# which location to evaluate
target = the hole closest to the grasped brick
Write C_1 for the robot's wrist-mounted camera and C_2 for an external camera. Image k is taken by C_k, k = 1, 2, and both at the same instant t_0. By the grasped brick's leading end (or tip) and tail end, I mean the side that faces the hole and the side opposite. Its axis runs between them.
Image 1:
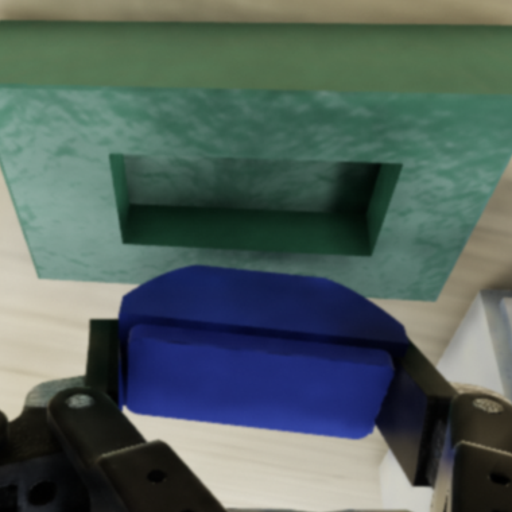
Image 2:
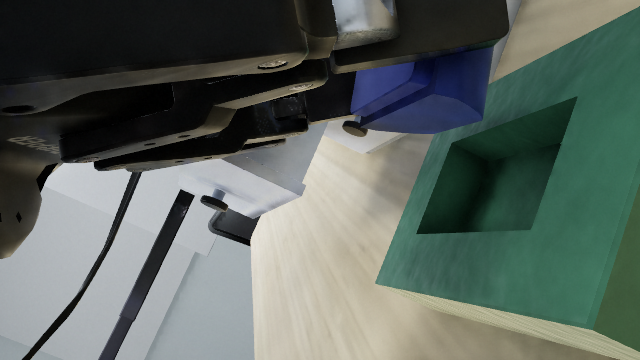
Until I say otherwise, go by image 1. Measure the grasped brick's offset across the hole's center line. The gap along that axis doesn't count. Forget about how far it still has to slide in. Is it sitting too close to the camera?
No

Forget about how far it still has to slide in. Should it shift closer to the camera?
Yes

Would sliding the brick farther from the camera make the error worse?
Yes

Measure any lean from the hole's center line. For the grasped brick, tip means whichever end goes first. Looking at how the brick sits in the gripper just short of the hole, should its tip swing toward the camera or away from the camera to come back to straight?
Its tip should swing 14° toward the camera.

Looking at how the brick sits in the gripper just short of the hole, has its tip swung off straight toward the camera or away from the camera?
Its tip has swung 14° away from the camera.

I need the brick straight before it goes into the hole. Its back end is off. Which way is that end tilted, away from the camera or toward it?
Toward the camera.

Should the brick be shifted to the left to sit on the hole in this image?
Yes

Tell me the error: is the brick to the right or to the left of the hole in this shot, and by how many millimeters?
To the right, 1.4 millimeters

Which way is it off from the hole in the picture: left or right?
Right

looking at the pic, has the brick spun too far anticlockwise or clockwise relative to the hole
clockwise

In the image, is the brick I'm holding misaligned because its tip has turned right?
No
